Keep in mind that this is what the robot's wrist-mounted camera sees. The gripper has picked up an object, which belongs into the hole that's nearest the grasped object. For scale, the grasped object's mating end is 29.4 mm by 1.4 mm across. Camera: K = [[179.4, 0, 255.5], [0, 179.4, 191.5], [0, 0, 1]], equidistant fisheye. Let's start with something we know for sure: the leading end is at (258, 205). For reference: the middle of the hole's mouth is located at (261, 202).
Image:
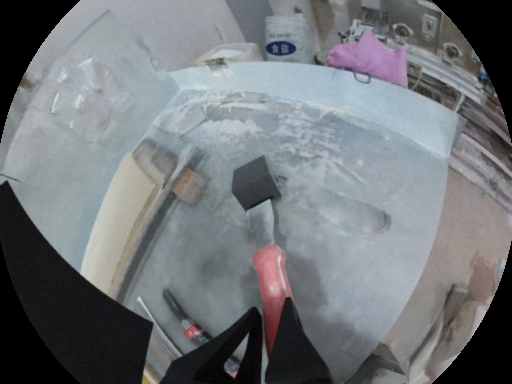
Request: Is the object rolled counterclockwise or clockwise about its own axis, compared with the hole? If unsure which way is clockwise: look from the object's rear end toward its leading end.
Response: counterclockwise
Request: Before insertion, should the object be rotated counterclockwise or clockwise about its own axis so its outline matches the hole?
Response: clockwise
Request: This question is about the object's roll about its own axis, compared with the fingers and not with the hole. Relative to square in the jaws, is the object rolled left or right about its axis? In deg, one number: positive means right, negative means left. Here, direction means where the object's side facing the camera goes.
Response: -9.5
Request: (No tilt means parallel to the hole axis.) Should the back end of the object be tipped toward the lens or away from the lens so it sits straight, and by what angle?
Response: Toward the lens, 9.7°
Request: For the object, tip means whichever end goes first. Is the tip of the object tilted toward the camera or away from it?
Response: toward
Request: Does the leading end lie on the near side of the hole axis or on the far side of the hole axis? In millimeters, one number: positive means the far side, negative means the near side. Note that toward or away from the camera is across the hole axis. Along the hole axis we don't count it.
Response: -6.4
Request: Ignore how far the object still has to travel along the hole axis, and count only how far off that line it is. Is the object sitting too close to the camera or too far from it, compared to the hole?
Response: Too close
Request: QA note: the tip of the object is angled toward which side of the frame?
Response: Left
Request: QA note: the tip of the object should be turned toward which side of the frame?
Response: Right
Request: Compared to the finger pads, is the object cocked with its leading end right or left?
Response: left
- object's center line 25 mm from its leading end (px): (261, 222)
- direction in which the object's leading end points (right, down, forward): [-0.12, -0.65, 0.75]
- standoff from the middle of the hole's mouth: 14.1 mm
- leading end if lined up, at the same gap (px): (262, 209)
